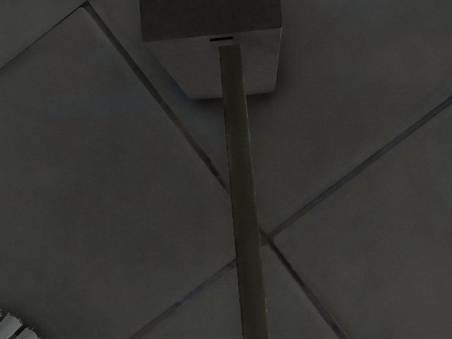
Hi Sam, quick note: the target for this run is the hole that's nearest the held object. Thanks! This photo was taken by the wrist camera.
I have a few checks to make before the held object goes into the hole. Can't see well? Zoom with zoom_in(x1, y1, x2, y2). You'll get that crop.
zoom_in(140, 0, 310, 170)
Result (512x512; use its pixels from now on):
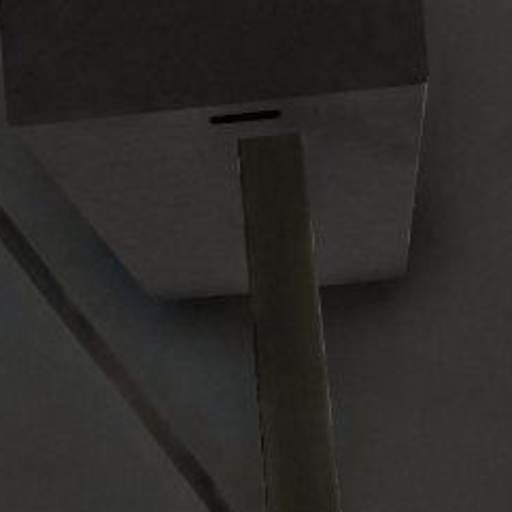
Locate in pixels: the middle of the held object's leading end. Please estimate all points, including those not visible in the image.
(270, 140)
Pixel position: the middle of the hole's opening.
(245, 117)
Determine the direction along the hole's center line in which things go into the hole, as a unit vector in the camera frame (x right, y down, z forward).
[-0.08, -1.00, 0.05]
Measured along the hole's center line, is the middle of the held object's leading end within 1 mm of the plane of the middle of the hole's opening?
No
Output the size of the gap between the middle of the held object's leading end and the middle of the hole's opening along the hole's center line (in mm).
3.3
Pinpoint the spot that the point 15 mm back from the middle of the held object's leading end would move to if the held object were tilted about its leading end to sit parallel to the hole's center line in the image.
(286, 343)
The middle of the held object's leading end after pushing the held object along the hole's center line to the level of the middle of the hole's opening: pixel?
(266, 96)
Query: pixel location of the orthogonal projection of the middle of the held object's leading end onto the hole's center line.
(248, 159)
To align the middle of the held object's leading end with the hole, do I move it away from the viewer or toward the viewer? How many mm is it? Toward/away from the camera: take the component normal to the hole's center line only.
4.2 mm away
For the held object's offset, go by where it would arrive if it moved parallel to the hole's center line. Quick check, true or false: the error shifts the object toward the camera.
True
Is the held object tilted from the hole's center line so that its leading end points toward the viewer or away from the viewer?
Away
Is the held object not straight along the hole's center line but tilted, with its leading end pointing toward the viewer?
No
